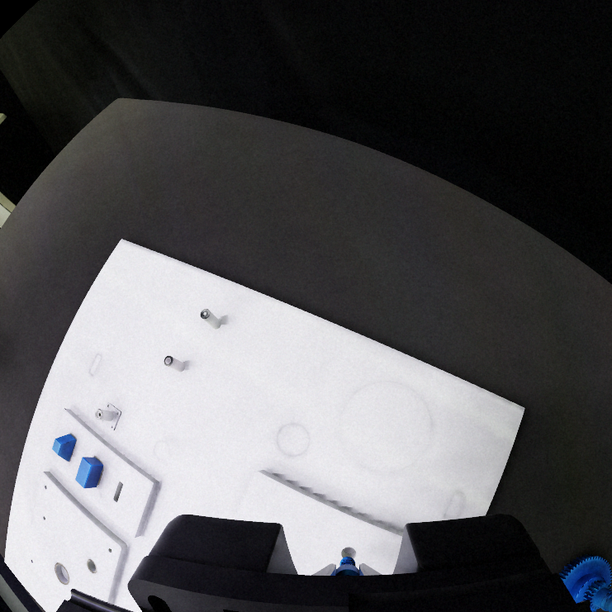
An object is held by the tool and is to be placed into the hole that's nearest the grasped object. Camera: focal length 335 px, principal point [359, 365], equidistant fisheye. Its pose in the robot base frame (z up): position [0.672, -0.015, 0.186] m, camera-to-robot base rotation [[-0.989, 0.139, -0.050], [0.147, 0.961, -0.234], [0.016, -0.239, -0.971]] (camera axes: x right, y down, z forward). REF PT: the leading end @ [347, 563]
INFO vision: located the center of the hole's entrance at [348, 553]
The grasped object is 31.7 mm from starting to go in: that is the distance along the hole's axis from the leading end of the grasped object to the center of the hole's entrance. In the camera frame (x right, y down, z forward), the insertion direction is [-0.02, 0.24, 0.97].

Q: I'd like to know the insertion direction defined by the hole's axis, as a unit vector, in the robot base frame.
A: [0.00, 0.00, -1.00]
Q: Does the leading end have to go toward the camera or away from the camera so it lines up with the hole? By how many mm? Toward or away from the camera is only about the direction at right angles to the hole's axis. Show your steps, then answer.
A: Leading end at [347, 563], hole at [348, 553]
Gap along the axis ≈ 31.7 mm
Pushed straight in, it lands at [348, 546]
Its miss has a component of 7.4 px toward the camera
Scale that way ≈ 1.47 px/mm
Offset = 7.4 / 1.47 = 5.0 mm
=> away, 5.0 mm
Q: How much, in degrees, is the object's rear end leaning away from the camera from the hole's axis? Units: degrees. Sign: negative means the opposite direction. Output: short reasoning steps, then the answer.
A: Leading end at [347, 563]
10 mm back along its center line: [347, 569]
If it were straight, that would be at [347, 569]
The difference has a component of 0.7 px toward the camera
At about 1.77 px/mm, that's 0.7 / 1.77 = 0.4 mm
Its rear end leans asin(0.4 / 10) = 2° that way, so its leading end points away from the camera
=> -2
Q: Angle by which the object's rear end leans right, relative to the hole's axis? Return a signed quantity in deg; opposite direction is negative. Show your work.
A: Leading end at [347, 563]
10 mm back along its center line: [347, 569]
If it were straight, that would be at [347, 569]
The difference has a component of 0.2 px right
At about 2.02 px/mm, that's 0.2 / 2.02 = 0.1 mm
Its rear end leans asin(0.1 / 10) = 1° that way, so its leading end points left
=> 1
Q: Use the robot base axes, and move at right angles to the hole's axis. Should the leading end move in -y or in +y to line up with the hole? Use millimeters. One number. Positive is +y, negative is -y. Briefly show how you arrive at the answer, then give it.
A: Move right ≈ 0.4 mm, along [-0.98, 0.19, 0.00]
Move away from the camera ≈ 5.1 mm, along [0.19, 0.98, 0.00]
y: 0.4 × 0.19 + 5.1 × 0.98 = 5.1 mm
=> 5.1
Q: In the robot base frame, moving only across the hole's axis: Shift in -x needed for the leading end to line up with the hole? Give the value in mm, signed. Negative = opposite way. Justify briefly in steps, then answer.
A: Move right ≈ 0.4 mm, along [-0.98, 0.19, 0.00]
Move away from the camera ≈ 5.1 mm, along [0.19, 0.98, 0.00]
x: 0.4 × -0.98 + 5.1 × 0.19 = 0.6 mm
=> -0.6
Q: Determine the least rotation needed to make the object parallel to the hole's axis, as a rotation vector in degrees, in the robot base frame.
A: [-2, 1, 0]
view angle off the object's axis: 18°
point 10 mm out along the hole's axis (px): [348, 559]
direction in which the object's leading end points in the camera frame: [-0.03, 0.27, 0.96]
